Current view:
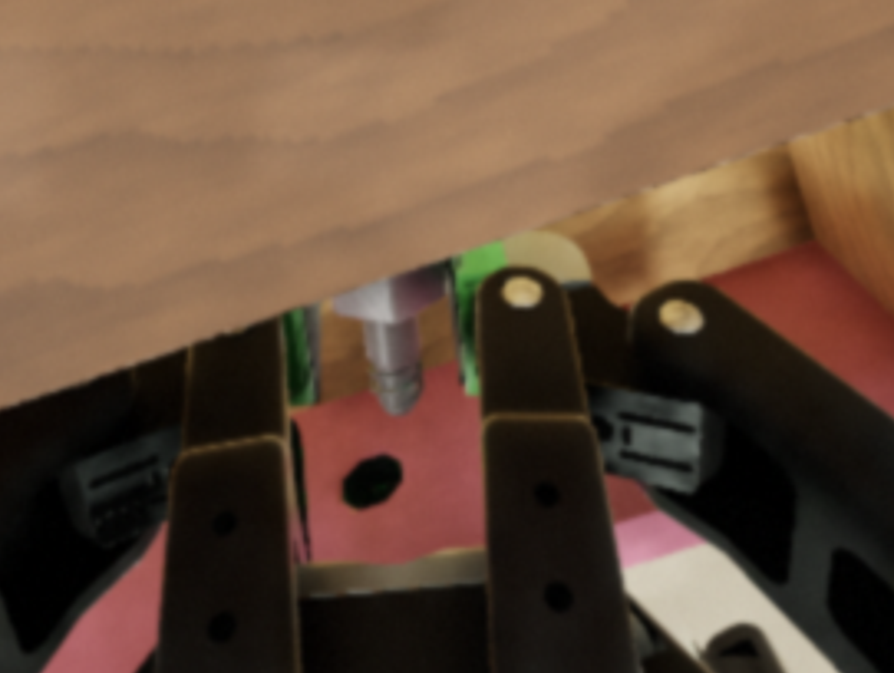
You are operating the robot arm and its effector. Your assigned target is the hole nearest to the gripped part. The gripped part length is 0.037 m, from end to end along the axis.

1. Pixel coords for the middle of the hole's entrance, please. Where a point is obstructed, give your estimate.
[370, 477]
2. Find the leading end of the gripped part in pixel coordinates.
[400, 406]
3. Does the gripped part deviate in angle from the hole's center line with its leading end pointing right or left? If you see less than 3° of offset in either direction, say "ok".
left
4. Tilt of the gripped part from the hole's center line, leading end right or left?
left
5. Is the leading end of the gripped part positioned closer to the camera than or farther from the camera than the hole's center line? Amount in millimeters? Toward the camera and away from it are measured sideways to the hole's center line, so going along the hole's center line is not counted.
farther, 0.9 mm
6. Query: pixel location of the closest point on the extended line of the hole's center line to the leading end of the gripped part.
[353, 435]
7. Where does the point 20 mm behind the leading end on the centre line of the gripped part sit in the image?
[388, 305]
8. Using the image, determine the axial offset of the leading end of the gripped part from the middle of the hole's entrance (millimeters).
9.0 mm
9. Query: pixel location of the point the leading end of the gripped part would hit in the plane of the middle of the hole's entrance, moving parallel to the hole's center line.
[416, 448]
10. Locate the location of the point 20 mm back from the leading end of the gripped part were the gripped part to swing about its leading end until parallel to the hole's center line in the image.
[361, 311]
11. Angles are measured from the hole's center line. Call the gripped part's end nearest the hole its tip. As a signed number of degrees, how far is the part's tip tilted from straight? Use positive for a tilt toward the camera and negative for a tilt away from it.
-4°
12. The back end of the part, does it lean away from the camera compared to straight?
No
